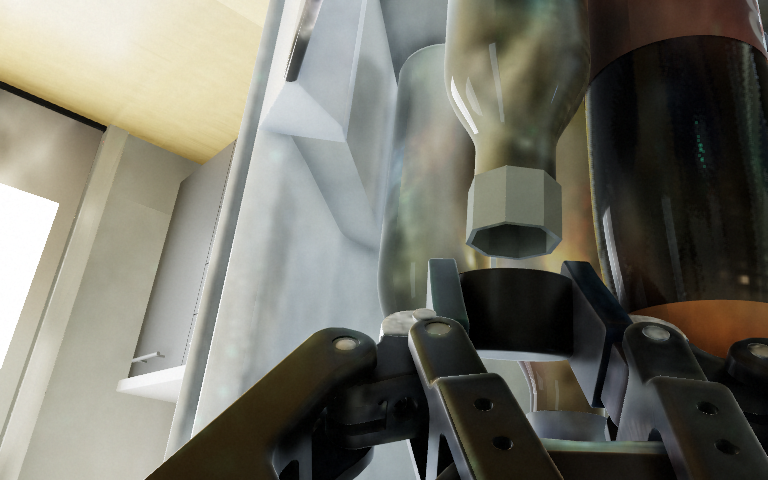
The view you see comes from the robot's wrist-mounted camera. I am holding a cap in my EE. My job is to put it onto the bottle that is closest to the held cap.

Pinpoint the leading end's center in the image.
(512, 279)

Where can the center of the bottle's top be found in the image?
(512, 242)

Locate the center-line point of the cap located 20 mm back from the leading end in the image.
(511, 356)

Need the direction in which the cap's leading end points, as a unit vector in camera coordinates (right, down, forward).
[0.07, -0.97, 0.24]

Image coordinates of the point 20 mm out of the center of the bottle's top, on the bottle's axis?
(511, 313)

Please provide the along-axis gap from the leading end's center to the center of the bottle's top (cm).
1.05 cm

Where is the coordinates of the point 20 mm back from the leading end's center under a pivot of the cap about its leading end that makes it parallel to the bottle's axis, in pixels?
(511, 354)

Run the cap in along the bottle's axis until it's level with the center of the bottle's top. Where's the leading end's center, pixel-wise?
(513, 243)

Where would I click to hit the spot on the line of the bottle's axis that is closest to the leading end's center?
(511, 279)

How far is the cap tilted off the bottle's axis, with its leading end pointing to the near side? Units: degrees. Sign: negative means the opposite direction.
9

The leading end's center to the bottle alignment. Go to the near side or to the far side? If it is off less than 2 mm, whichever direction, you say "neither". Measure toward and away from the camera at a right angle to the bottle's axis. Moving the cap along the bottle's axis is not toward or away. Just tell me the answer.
neither

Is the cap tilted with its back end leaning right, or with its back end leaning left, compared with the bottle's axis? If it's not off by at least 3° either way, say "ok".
ok

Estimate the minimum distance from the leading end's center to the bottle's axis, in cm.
0.04 cm
